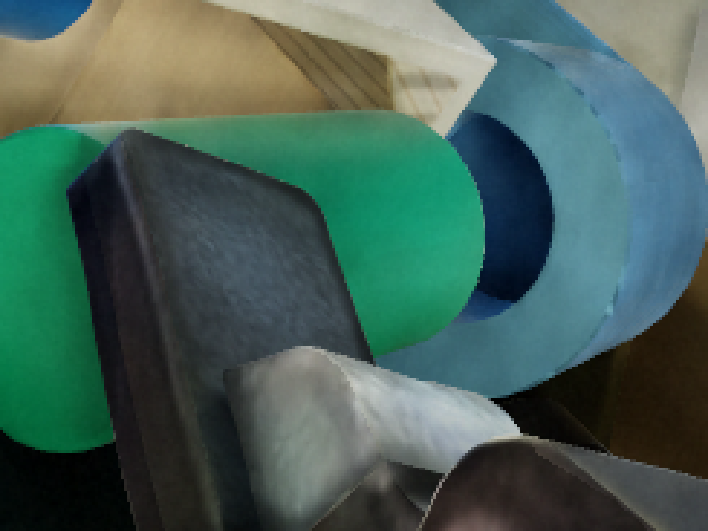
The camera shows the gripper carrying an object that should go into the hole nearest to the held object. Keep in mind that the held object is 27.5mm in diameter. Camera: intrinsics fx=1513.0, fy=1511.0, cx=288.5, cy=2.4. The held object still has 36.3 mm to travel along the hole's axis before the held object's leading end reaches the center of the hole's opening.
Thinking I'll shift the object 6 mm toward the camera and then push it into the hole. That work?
Not yet. That move goes the wrong way. Tilt the object's rear end 6° toward the camera, pivoting on its leading end. Move the object 6 mm away from the camera. Then guide it straight in.
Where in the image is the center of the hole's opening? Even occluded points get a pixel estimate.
[450, 215]
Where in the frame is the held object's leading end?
[380, 227]
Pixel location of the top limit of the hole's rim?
[432, 109]
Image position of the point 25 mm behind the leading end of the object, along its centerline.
[256, 250]
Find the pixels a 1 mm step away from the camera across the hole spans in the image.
6.7
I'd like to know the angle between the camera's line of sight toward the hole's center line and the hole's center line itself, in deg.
22°
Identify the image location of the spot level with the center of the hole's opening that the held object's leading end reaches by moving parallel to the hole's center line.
[489, 210]
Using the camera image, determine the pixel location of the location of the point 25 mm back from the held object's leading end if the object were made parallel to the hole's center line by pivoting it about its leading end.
[278, 243]
